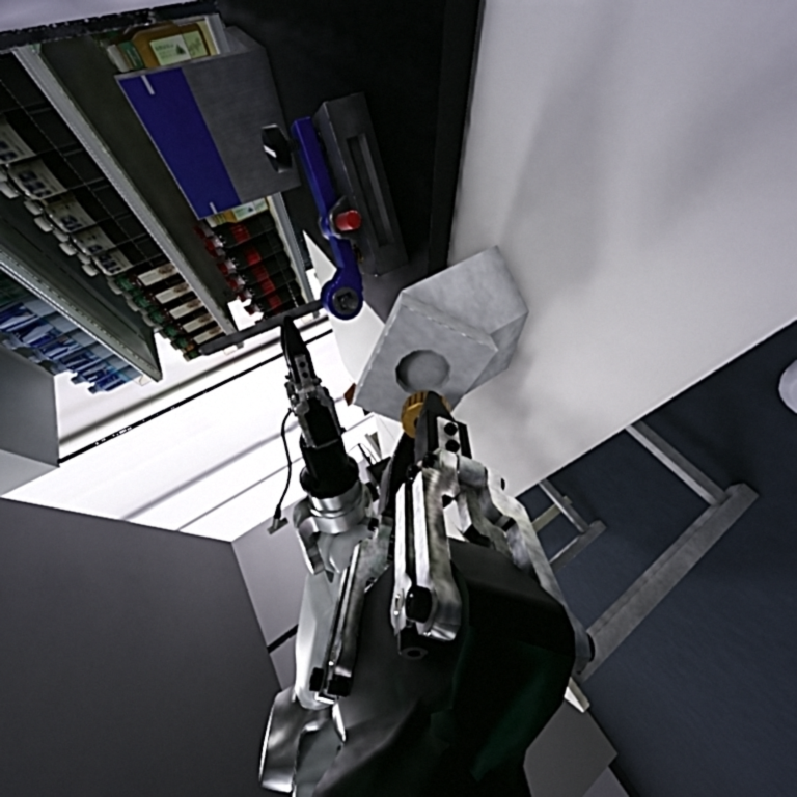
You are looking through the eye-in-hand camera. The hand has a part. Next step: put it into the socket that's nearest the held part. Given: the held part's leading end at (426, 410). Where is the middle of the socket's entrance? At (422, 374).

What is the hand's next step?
Swing the part's rear end 3° right, pivoting on its leading end. Shift the part 13.9 mm toward the camera. Then guide it straight in.
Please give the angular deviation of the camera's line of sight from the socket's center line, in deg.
32°
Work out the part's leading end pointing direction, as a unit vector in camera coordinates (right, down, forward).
[0.08, -0.58, 0.81]
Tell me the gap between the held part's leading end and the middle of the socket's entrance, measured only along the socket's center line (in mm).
18.4 mm
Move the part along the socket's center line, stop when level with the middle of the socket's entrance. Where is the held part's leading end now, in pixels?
(424, 392)
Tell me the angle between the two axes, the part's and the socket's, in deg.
4°
